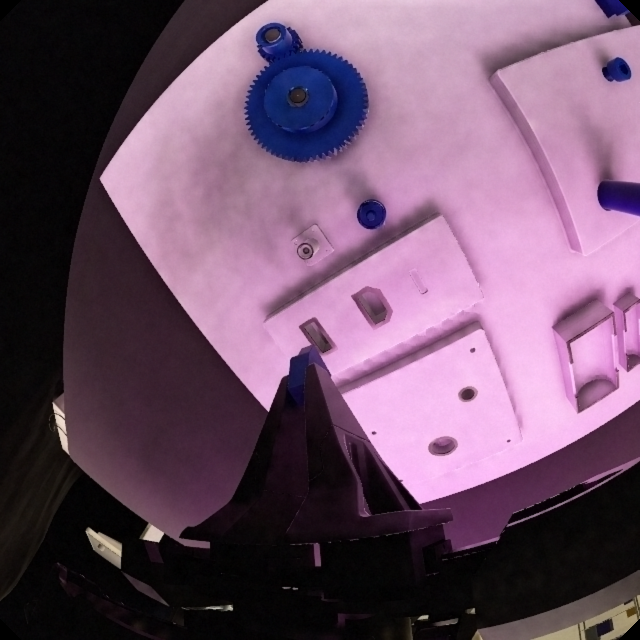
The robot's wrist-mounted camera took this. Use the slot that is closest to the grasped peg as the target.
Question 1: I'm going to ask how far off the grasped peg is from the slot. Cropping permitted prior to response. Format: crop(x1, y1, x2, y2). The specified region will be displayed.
crop(270, 280, 410, 420)
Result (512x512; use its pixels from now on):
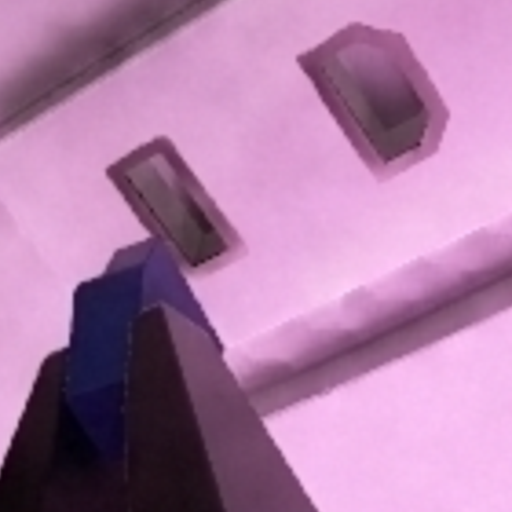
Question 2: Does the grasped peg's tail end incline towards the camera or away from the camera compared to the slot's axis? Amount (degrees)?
0 degrees
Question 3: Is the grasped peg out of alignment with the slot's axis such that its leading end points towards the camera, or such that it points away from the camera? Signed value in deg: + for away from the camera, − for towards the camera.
0
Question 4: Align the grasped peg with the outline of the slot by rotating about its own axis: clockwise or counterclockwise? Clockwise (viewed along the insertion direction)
counterclockwise
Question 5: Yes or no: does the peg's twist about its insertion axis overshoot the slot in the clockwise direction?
Yes
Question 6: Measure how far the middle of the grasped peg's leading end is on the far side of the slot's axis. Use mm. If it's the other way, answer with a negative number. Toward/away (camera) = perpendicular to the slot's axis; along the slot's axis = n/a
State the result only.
-6.3
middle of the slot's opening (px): [176, 211]
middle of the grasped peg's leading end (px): [171, 300]
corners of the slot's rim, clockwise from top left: [122, 173], [160, 151], [230, 249], [192, 268]
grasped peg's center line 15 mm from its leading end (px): [143, 366]
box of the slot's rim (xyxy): [122, 151, 230, 268]
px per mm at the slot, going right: 6.4
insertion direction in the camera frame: [0.20, -0.41, 0.89]
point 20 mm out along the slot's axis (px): [148, 277]
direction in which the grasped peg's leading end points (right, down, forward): [0.20, -0.40, 0.89]
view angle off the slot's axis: 30 degrees
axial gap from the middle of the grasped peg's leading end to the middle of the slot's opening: 32.2 mm
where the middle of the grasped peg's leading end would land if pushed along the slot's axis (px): [214, 188]
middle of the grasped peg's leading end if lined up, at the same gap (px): [128, 325]
